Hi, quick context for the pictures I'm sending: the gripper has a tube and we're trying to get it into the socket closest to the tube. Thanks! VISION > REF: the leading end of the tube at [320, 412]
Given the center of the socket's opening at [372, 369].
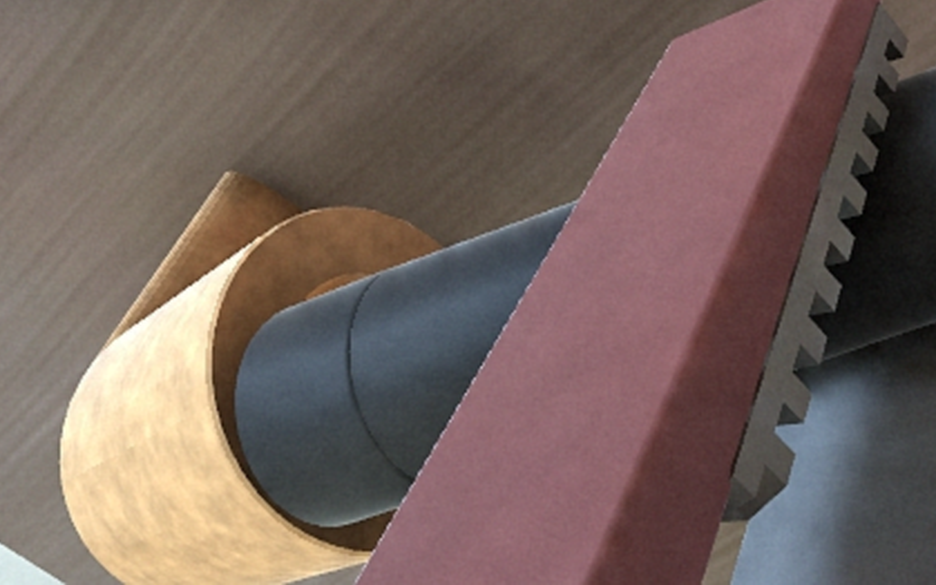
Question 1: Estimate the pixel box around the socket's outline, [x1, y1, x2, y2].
[282, 274, 453, 471]

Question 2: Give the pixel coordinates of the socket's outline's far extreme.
[444, 336]

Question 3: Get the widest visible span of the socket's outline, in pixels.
201 px

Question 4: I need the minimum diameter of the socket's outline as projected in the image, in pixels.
168 px

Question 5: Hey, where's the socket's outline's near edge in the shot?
[290, 406]

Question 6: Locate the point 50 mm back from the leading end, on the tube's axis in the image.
[695, 278]

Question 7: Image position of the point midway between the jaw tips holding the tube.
[861, 143]

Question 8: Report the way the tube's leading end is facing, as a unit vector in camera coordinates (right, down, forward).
[-0.75, 0.40, 0.53]

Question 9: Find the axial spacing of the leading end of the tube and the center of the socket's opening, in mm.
9 mm

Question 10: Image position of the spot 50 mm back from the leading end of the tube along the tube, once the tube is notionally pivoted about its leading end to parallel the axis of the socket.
[624, 275]

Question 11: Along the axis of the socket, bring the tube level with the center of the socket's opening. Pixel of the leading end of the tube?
[281, 430]

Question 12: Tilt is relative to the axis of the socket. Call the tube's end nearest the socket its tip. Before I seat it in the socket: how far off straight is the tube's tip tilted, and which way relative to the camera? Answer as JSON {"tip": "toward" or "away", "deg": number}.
{"tip": "toward", "deg": 10.2}

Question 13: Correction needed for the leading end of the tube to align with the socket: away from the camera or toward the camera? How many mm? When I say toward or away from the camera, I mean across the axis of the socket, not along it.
away, 14 mm

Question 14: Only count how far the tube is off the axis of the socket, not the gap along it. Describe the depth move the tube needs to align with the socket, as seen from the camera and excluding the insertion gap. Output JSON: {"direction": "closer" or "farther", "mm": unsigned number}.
{"direction": "farther", "mm": 14}
